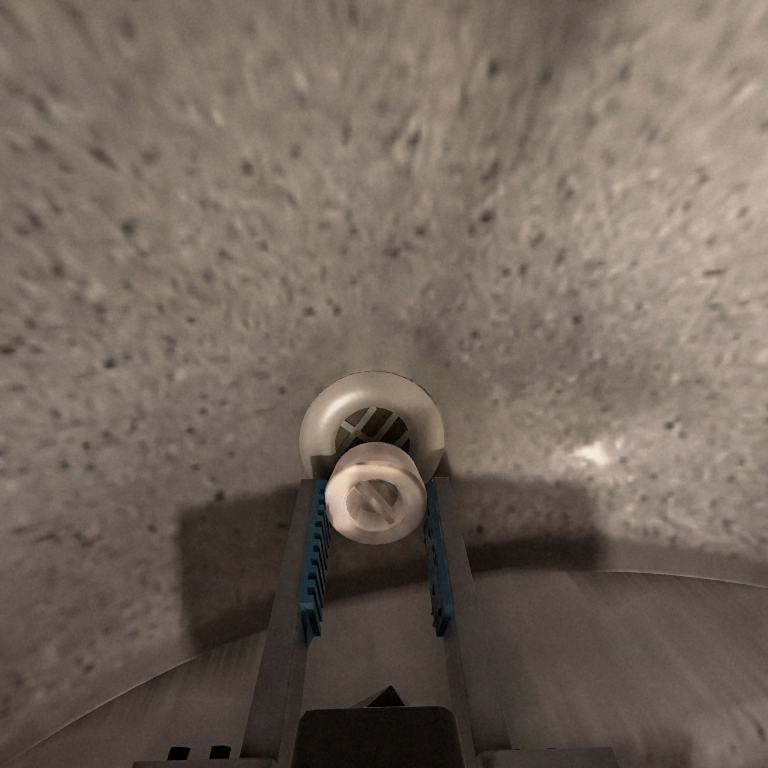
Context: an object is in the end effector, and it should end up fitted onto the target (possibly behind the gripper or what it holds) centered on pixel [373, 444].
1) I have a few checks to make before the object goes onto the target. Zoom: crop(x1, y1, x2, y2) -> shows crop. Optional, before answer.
crop(220, 310, 540, 630)
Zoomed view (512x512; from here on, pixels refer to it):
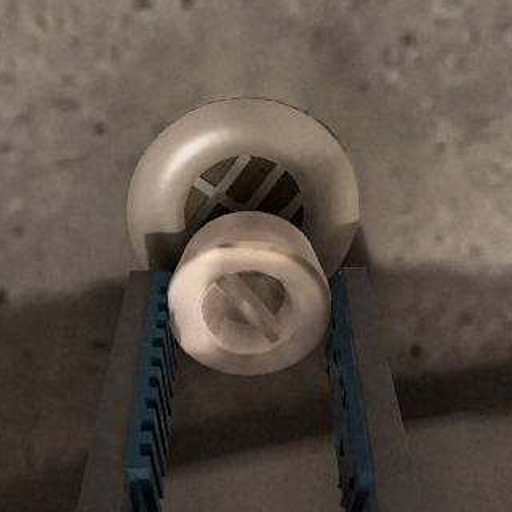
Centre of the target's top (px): [245, 215]
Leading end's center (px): [249, 267]
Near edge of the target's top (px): [227, 109]
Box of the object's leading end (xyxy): [181, 208, 316, 322]
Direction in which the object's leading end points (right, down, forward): [-0.02, -0.36, 0.93]
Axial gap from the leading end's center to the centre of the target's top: 7.1 mm
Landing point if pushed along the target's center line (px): [246, 255]
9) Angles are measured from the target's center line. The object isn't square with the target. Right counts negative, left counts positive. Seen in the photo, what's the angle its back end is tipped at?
6°
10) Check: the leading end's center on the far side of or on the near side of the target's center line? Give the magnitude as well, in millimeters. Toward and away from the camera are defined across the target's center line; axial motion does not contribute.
Far side, 10.4 mm
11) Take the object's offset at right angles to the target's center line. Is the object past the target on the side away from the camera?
Yes
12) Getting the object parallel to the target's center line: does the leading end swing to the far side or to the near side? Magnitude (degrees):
Far side, 9°
